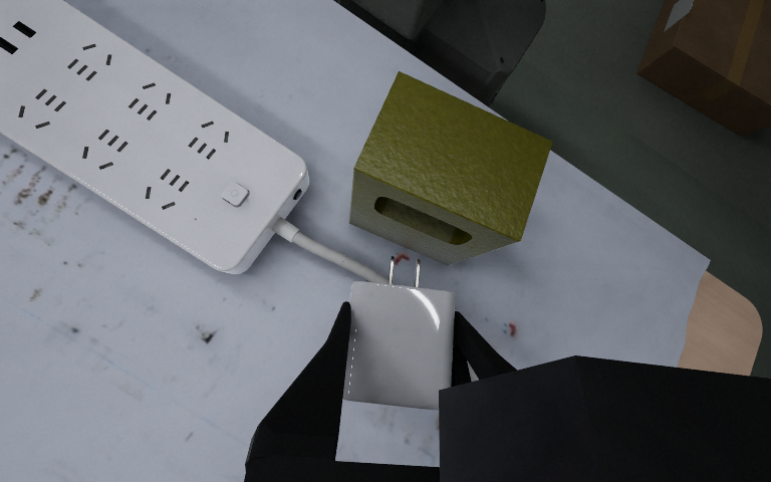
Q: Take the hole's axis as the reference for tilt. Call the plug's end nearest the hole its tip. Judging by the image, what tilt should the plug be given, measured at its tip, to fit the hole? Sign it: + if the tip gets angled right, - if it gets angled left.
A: 16°
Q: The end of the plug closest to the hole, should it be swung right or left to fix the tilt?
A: It should be swung right.
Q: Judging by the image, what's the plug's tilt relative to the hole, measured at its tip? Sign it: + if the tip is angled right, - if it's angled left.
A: -16°
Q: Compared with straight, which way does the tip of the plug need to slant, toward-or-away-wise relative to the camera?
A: Toward the camera
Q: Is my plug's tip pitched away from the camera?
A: Yes.
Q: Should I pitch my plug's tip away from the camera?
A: No.
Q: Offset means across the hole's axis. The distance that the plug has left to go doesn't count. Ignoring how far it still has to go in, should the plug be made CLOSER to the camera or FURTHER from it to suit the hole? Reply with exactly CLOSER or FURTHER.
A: FURTHER
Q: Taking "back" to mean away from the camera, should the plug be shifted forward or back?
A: back
